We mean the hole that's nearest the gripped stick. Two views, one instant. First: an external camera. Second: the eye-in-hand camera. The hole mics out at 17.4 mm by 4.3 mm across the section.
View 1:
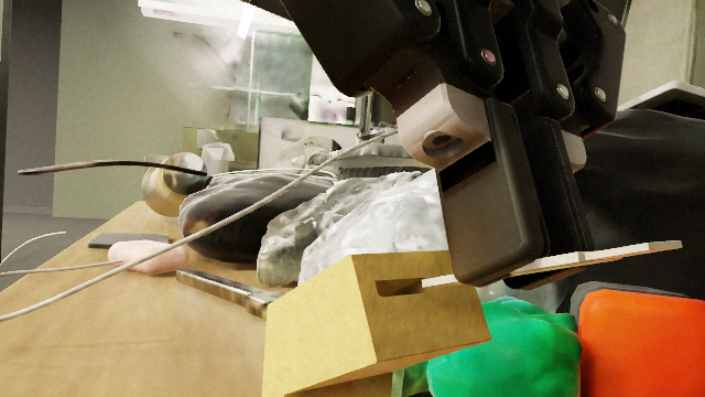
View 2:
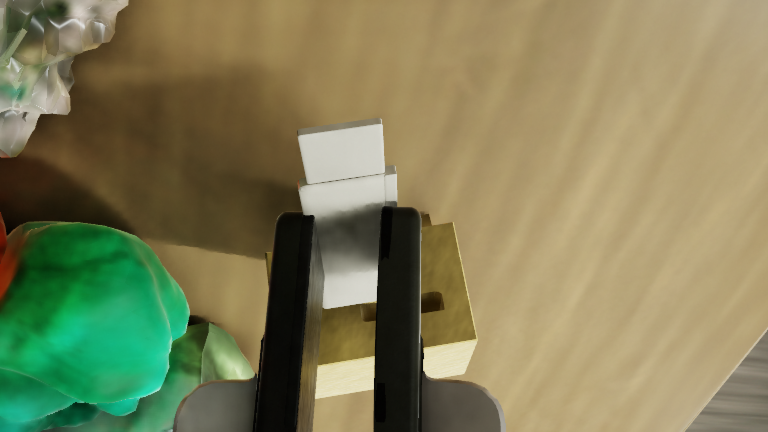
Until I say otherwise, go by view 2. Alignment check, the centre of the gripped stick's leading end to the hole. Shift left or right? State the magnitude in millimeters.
right, 8.4 mm
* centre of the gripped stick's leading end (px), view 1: (443, 282)
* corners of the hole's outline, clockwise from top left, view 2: (359, 303), (441, 290), (444, 309), (362, 323)
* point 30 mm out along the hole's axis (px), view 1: (490, 244)

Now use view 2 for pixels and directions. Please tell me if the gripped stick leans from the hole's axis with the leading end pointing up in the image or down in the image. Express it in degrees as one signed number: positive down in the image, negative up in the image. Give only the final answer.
11.5

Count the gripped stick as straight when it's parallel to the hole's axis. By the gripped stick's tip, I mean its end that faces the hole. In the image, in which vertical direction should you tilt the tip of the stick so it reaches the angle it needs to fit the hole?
Up
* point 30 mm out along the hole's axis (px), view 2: (399, 265)
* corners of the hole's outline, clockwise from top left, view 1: (374, 280), (425, 276), (430, 292), (378, 297)
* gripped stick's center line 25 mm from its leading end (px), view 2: (352, 237)
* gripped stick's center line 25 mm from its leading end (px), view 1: (522, 268)
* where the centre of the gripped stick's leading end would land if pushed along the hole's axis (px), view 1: (428, 289)
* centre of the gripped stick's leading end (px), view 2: (359, 300)
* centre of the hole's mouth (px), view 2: (402, 306)

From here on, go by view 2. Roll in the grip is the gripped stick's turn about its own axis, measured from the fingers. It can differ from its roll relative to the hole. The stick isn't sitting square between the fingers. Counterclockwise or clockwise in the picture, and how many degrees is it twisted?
Counterclockwise, 11.1°

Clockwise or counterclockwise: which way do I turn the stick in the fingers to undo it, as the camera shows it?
clockwise
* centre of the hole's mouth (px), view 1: (403, 286)
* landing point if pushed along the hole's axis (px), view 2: (361, 307)
